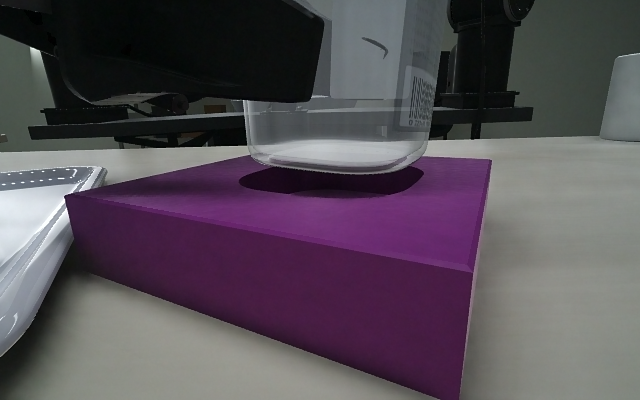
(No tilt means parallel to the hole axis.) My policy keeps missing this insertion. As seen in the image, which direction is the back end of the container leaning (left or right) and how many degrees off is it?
Right, 1.8 degrees

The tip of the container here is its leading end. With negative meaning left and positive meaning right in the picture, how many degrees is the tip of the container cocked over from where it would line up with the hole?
-1.8°

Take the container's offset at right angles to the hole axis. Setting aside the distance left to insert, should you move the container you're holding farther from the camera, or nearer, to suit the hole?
Nearer

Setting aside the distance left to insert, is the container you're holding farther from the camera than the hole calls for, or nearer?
Farther

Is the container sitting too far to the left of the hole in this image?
No
